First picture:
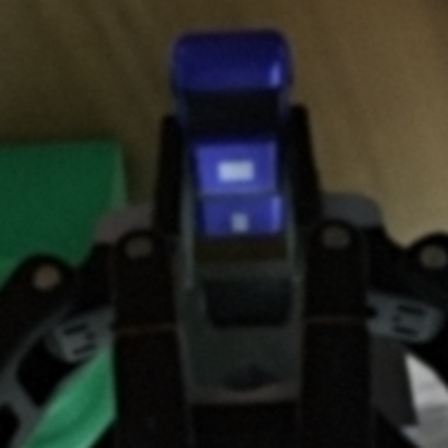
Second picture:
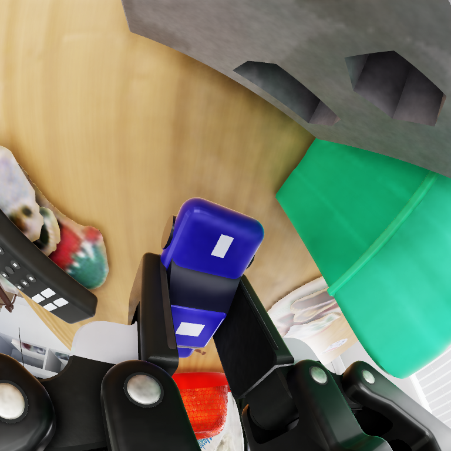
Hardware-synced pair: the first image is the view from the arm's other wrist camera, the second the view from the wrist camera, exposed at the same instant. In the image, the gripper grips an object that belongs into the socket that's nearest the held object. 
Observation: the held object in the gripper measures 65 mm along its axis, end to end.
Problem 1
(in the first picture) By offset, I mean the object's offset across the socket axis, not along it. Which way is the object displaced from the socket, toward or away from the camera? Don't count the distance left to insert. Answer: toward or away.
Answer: away

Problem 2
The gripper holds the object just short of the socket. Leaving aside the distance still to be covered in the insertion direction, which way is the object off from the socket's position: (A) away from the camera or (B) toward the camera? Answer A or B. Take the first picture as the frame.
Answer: A

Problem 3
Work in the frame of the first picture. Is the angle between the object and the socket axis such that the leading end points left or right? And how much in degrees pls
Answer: 1° right
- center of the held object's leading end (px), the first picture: [240, 227]
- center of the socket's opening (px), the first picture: [248, 302]
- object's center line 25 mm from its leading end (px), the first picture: [236, 165]
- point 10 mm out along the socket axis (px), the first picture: [247, 284]
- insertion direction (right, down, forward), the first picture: [0.00, 0.70, 0.71]
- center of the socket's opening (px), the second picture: [291, 95]
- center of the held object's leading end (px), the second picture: [231, 210]
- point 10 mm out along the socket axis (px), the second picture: [273, 126]
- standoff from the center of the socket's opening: 34.8 mm
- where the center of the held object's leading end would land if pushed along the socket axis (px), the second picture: [290, 99]
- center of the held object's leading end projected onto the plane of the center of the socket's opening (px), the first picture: [242, 296]

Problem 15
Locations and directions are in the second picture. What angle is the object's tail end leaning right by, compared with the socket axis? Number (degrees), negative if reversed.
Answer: 1

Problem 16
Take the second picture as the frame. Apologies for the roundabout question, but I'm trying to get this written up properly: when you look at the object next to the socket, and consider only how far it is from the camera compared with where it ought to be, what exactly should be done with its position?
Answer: Move it closer to the camera

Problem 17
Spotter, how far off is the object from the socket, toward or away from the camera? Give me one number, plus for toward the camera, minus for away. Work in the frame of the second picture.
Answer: -2.9 mm
